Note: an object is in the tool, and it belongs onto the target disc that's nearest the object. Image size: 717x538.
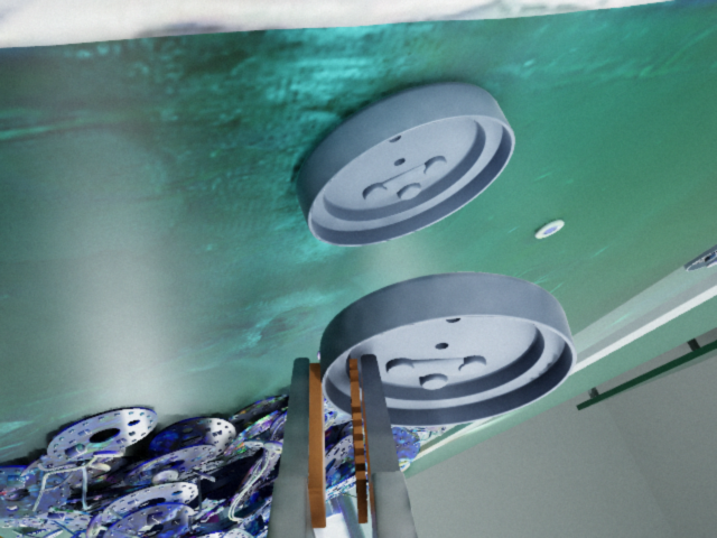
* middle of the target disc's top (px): [412, 189]
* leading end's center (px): [440, 334]
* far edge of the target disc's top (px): [427, 227]
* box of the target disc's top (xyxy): [307, 114, 515, 246]
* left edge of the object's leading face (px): [330, 359]
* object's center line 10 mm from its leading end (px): [445, 369]
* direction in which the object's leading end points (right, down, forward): [-0.07, -0.82, 0.57]
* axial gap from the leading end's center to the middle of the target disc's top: 42 mm
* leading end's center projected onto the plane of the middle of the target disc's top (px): [381, 202]
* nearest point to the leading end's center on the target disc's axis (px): [474, 320]
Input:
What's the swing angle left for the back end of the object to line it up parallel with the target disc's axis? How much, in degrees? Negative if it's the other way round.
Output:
-13
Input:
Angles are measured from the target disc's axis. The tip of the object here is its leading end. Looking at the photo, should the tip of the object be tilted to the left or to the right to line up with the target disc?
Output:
To the left.
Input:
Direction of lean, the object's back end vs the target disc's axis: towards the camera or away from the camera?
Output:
towards
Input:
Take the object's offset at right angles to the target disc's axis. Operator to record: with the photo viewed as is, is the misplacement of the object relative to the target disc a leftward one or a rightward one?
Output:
Leftward
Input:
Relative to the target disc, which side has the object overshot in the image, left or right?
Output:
Left
